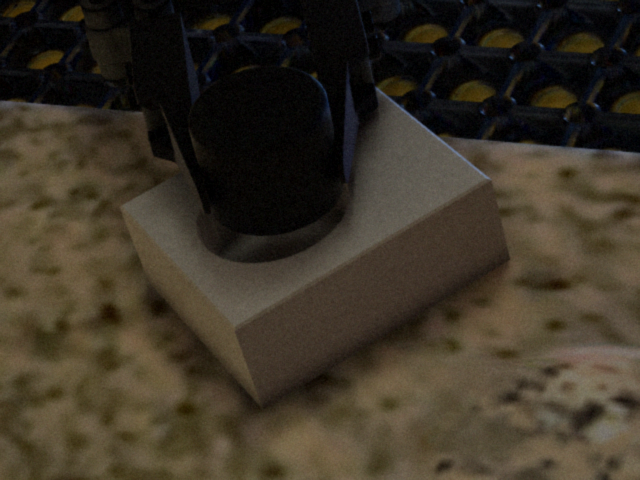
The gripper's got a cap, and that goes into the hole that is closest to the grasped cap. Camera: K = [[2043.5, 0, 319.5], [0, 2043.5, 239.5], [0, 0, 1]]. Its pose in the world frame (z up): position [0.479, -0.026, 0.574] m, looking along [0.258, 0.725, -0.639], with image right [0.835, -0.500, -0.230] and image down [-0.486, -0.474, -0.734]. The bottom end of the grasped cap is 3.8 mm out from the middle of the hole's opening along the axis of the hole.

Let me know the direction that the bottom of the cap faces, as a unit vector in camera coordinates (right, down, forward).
[0.17, 0.74, 0.65]
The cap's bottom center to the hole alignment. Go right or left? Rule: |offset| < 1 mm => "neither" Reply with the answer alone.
Left
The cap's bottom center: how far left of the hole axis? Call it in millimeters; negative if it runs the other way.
-2
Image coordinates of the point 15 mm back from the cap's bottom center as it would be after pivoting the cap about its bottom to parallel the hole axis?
(259, 139)
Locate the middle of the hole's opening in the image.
(272, 208)
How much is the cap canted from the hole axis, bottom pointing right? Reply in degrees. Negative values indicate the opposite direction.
-3.5
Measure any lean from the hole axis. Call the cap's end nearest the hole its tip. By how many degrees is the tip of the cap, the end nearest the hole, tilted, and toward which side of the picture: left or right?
3.5° to the left
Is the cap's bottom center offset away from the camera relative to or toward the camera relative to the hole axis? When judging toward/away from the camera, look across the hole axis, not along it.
Away
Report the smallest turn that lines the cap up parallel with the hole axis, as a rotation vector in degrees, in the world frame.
[-2, -3, 0]
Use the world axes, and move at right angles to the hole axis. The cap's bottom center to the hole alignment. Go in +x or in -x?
-x
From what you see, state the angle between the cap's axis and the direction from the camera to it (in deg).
51.3
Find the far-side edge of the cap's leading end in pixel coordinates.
(263, 150)
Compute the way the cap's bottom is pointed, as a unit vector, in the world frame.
[-0.05, 0.03, -1.00]
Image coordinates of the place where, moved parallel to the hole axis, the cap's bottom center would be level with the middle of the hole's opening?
(280, 202)
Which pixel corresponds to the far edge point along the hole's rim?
(257, 163)
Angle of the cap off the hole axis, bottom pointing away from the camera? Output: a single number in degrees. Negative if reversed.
0.8
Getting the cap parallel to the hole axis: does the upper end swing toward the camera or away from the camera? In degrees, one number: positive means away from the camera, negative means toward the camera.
0.8
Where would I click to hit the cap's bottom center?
(276, 190)
